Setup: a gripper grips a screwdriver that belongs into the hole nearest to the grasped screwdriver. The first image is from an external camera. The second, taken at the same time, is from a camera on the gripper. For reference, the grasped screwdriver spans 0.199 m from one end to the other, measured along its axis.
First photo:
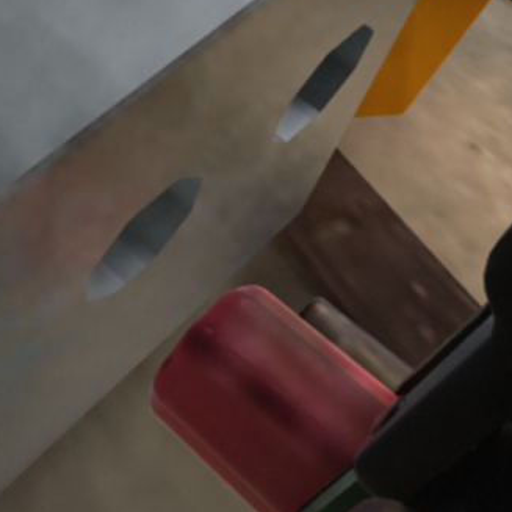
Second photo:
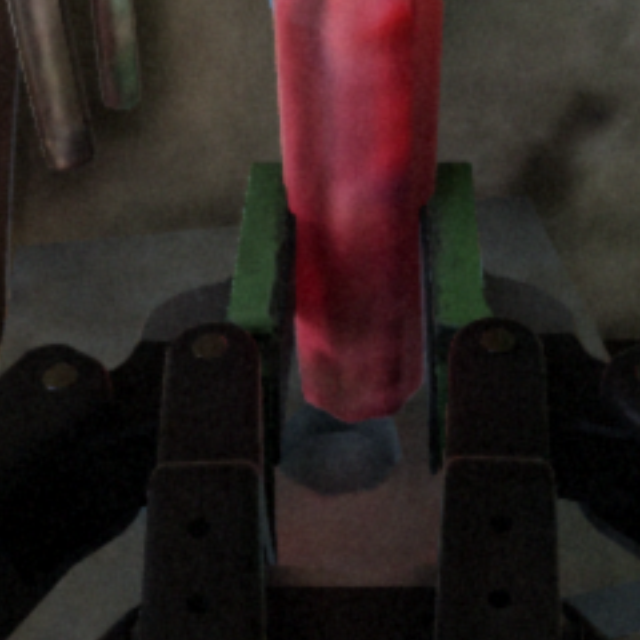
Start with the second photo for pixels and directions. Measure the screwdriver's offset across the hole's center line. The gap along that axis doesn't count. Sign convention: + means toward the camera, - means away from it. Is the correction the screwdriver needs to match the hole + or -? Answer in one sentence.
The correction is +.

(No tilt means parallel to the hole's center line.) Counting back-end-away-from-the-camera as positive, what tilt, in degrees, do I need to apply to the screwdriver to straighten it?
3 degrees

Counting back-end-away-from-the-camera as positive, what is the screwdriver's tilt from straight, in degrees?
-3 degrees

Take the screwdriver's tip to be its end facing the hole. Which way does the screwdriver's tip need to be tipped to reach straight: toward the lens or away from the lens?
Toward the lens, by 3°.

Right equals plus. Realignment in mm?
-4.7 mm
